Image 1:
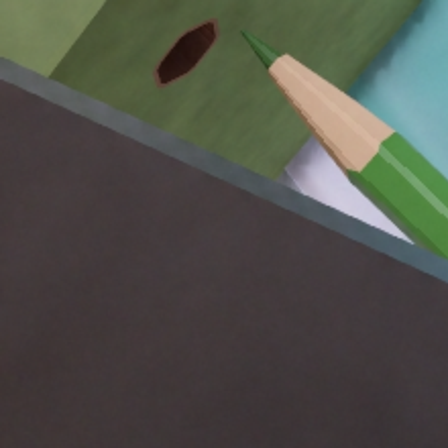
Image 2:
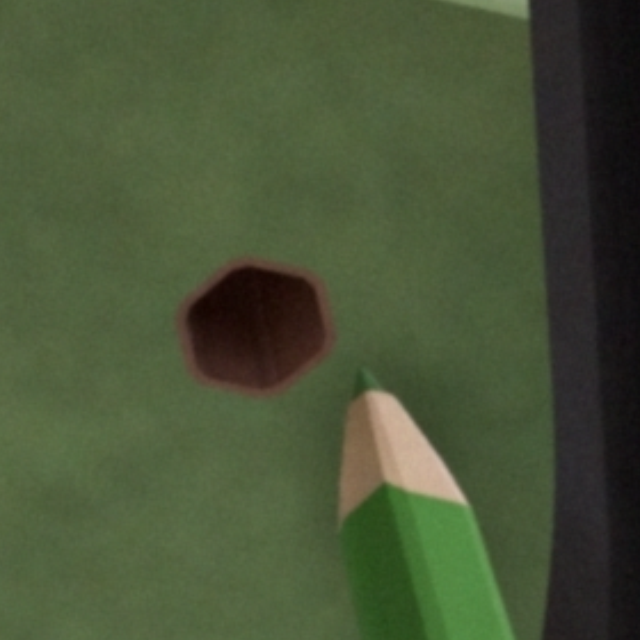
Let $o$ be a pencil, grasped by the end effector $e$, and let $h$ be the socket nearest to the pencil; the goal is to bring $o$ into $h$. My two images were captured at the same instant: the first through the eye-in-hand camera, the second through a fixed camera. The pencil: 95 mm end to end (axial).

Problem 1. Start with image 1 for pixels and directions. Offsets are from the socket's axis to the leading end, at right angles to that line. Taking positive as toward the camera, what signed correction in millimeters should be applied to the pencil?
-2.0 mm
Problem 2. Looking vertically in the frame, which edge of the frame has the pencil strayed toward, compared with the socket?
The top edge
